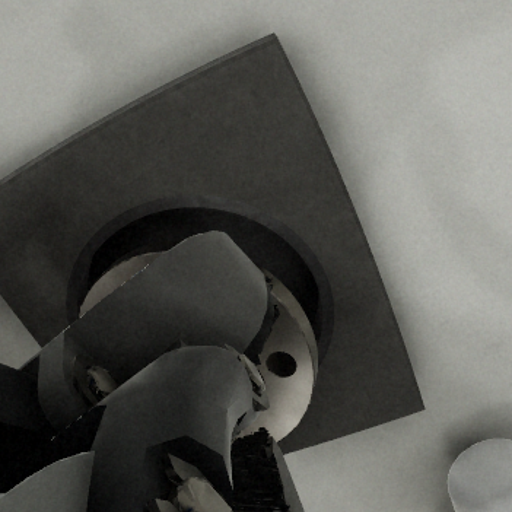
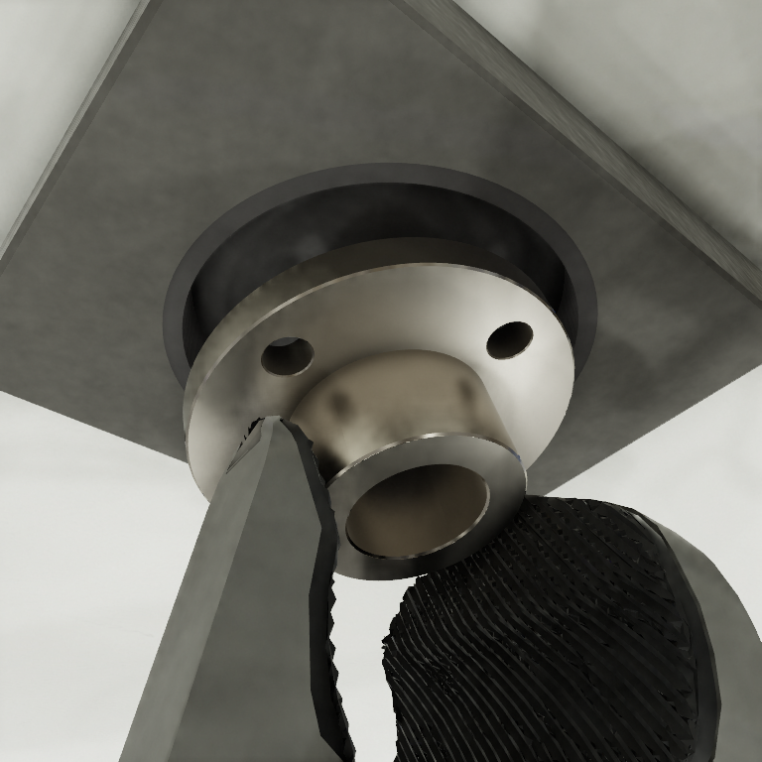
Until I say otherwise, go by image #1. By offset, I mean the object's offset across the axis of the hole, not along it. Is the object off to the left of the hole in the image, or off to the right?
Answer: It's off to the right.

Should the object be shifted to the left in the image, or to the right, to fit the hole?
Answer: It should be shifted to the left.

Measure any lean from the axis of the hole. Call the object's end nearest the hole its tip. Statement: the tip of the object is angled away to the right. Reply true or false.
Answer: true

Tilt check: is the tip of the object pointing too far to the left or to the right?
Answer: right

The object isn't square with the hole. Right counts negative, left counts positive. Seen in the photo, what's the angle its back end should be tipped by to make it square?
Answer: -12°

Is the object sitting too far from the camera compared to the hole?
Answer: Yes

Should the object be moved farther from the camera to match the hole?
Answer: No

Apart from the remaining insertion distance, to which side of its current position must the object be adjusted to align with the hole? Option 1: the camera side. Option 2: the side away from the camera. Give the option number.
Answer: 1
